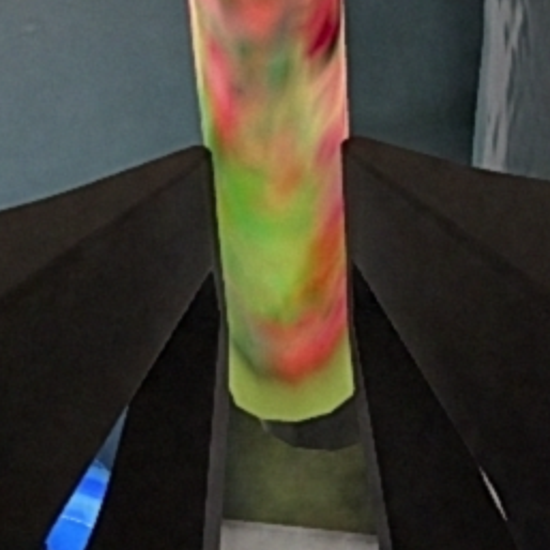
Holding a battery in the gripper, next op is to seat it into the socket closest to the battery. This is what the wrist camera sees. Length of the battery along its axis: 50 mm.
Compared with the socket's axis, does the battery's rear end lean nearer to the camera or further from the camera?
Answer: Further
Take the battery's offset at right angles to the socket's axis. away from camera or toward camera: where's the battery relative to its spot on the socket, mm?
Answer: toward camera, 1.8 mm
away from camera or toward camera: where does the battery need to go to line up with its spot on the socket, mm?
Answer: away from camera, 1.8 mm
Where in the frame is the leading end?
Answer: [294, 387]
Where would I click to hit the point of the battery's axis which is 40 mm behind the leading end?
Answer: [268, 23]
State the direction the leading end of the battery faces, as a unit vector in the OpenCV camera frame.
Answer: [0.04, 0.94, 0.35]
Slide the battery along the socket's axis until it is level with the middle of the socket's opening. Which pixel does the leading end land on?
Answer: [295, 411]
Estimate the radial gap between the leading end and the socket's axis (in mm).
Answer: 4.0 mm
